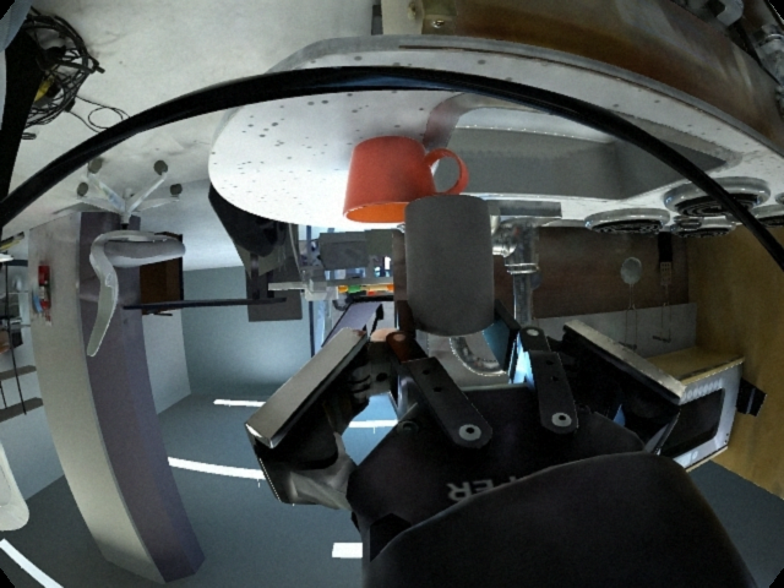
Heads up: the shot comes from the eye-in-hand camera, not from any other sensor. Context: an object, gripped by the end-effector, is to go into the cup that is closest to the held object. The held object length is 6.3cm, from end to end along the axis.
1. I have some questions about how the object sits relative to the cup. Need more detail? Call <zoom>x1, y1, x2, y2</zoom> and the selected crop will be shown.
<zoom>280, 110, 620, 450</zoom>
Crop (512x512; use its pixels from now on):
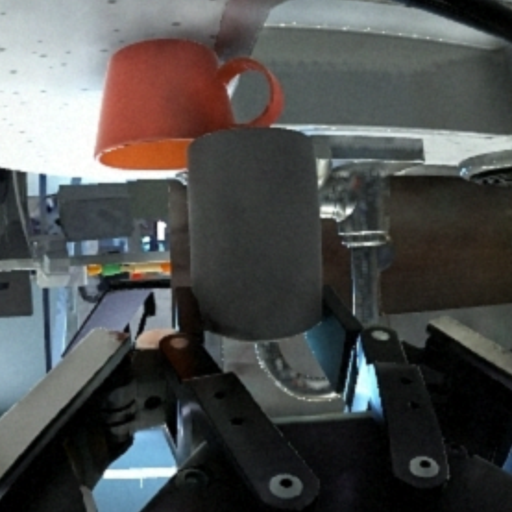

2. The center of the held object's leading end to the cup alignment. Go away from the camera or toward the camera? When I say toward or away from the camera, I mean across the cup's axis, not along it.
away

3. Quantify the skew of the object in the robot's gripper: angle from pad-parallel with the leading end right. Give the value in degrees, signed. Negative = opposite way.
-0.9
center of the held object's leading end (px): [250, 146]
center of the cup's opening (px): [168, 157]
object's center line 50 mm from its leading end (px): [258, 296]
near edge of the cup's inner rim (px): [160, 141]
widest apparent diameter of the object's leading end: 129 px
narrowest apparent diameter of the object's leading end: 36 px
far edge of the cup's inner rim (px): [173, 170]
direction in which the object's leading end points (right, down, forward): [-0.03, -1.00, 0.03]
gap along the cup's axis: 3.4 mm
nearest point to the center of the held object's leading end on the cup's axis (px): [168, 166]
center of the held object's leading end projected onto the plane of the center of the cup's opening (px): [249, 136]
